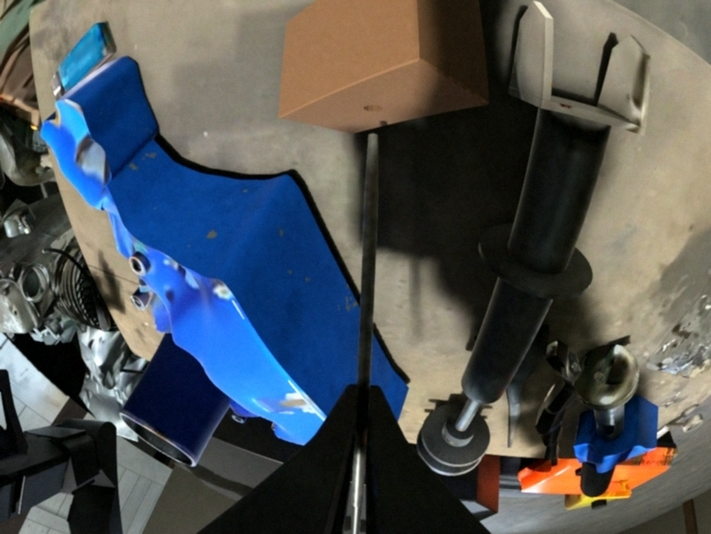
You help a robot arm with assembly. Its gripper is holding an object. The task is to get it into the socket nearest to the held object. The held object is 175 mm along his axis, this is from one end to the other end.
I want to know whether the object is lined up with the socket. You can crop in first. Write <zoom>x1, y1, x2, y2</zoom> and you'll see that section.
<zoom>280, 70, 450, 240</zoom>
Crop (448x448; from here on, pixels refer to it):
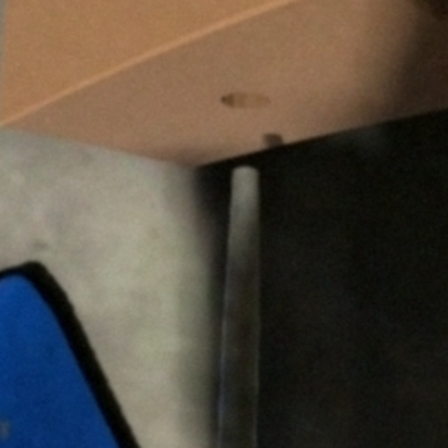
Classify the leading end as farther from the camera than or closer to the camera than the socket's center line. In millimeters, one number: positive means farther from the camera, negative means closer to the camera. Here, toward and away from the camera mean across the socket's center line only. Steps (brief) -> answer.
Leading end at [246, 171], socket at [245, 100]
Gap along the axis ≈ 8.4 mm
Pushed straight in, it lands at [246, 107]
Its miss has a component of 6.7 px farther from the camera
Scale that way ≈ 2.66 px/mm
Offset = 6.7 / 2.66 = 2.5 mm
So: 2.5
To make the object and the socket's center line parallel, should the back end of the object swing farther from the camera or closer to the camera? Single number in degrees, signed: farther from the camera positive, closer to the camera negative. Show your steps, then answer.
If it were straight, the object would be seen about 75° from end-on
It's seen about 69° from end-on
Its back end leans 75 - 69 = 6° closer to the camera, so its leading end points farther from the camera
So: 6
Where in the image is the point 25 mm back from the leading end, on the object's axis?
[239, 374]
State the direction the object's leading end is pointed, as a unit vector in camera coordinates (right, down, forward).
[0.04, -1.00, -0.03]
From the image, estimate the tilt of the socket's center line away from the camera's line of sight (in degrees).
70°
